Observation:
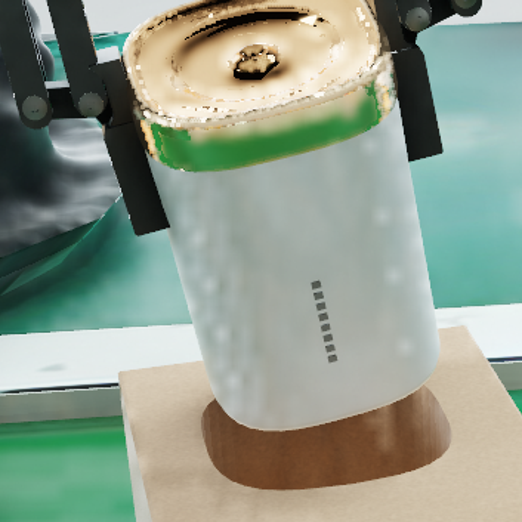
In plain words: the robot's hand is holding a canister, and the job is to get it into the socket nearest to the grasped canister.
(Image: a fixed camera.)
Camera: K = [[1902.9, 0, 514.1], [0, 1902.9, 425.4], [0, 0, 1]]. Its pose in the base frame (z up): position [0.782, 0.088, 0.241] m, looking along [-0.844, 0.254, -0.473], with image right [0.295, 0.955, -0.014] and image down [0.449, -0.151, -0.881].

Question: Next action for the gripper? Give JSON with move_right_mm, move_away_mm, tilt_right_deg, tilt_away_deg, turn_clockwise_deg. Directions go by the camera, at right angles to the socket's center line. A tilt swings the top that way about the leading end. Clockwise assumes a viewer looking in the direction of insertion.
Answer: {"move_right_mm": -0.3, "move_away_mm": -4.8, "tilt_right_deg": 7, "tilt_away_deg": 12, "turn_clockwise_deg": 0}

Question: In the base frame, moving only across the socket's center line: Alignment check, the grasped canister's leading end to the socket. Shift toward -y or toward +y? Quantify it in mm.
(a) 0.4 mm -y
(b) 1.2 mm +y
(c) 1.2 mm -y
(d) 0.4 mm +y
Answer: c

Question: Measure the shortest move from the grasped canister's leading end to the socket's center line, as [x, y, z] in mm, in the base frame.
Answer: [4.7, -1.2, 0.0]

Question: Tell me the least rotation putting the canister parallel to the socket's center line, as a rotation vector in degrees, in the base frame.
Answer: [-9, -10, 0]

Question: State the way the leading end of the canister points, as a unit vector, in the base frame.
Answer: [-0.18, 0.16, -0.97]

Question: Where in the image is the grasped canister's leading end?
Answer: (321, 353)

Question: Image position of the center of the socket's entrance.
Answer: (325, 426)

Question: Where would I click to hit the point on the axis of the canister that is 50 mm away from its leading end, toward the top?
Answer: (276, 155)

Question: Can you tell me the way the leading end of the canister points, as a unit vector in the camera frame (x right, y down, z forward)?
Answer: [0.11, 0.75, 0.65]

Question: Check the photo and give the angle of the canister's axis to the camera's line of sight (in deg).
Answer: 53°

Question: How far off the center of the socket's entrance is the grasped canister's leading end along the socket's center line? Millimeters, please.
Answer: 15.0 mm

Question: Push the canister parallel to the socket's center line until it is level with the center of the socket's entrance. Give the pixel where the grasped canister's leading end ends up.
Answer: (326, 415)
